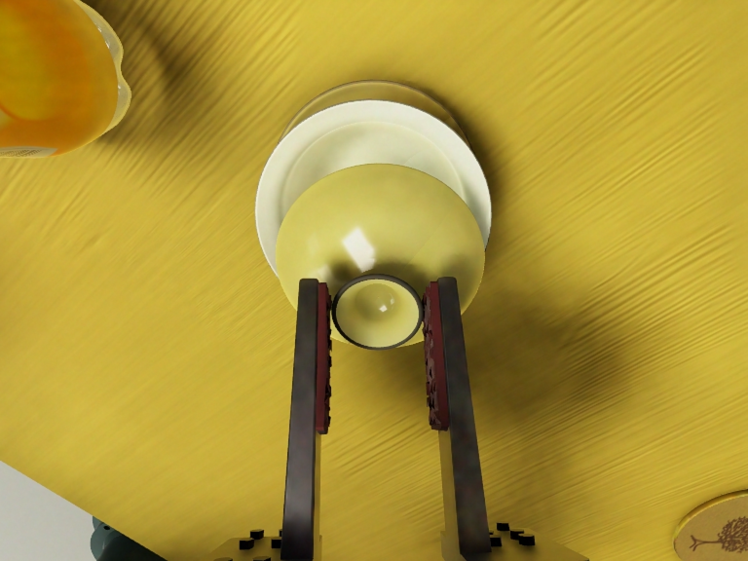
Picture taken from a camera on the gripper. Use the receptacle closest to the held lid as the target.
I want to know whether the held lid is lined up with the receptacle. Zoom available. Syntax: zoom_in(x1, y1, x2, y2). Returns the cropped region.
zoom_in(190, 20, 620, 450)
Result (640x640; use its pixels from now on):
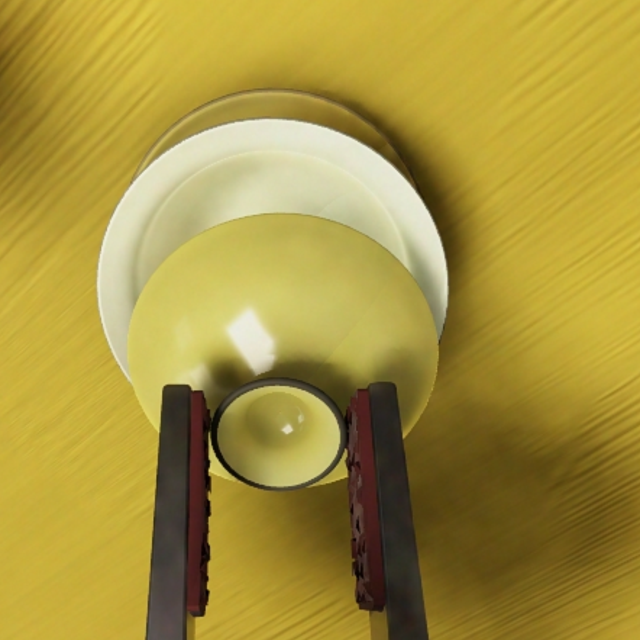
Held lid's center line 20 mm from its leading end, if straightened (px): [279, 404]
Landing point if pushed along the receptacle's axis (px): [283, 341]
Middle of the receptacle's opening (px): [271, 306]
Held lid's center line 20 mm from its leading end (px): [279, 409]
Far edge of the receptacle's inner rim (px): [259, 448]
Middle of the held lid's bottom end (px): [281, 364]

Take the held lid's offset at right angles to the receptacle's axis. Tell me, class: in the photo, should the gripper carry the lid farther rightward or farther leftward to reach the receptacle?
It should carry it farther leftward.

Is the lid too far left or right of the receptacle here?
right

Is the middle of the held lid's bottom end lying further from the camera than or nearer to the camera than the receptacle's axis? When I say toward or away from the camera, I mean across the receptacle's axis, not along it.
Further
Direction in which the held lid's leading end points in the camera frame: [0.03, -0.51, 0.86]

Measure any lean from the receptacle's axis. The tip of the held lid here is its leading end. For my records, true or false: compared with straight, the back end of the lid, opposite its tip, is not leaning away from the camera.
False

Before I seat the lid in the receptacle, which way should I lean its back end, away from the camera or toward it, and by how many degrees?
Toward the camera, by 3 degrees.
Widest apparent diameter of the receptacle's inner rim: 340 px
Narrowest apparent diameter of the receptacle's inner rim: 321 px
